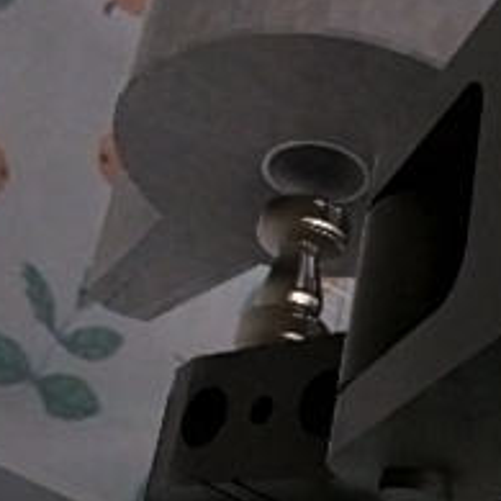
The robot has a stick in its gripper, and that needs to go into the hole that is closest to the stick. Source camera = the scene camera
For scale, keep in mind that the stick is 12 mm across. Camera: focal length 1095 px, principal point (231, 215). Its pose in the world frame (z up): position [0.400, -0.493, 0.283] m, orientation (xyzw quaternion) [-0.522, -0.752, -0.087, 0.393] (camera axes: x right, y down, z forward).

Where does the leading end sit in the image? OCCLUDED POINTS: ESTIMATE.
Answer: (308, 211)
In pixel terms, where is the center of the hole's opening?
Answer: (315, 173)
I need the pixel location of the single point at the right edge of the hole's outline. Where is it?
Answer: (364, 181)
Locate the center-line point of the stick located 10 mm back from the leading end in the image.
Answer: (294, 279)
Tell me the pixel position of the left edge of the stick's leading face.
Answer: (263, 203)
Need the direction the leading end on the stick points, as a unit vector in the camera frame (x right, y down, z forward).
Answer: [0.21, -0.86, 0.46]
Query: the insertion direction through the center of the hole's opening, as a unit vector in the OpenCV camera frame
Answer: [0.18, -0.83, 0.53]
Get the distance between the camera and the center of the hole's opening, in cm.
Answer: 14.3 cm
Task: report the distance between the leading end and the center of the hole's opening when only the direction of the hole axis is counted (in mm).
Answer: 3.2
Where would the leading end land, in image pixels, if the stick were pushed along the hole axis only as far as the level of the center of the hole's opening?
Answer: (311, 191)
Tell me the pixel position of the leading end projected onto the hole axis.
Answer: (312, 194)
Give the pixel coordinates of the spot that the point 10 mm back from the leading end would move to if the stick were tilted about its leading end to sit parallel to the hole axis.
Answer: (296, 277)
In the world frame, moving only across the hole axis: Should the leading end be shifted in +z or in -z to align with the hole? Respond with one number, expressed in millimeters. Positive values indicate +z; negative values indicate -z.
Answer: 3.2
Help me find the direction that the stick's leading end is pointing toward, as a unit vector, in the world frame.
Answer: [-1.00, 0.02, 0.07]
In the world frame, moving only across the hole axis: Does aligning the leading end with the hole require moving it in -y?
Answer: yes
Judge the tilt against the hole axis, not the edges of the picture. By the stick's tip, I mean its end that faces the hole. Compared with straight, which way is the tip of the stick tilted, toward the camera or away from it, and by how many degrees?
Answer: Toward the camera, 4°
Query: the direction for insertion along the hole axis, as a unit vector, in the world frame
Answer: [-1.00, 0.05, 0.00]
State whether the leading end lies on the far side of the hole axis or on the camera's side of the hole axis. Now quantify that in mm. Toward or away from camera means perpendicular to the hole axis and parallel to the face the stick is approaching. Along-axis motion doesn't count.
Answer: 4.2 mm to the far side
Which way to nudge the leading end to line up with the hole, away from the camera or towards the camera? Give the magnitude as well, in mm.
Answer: 4.2 mm towards
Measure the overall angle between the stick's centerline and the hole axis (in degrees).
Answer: 5
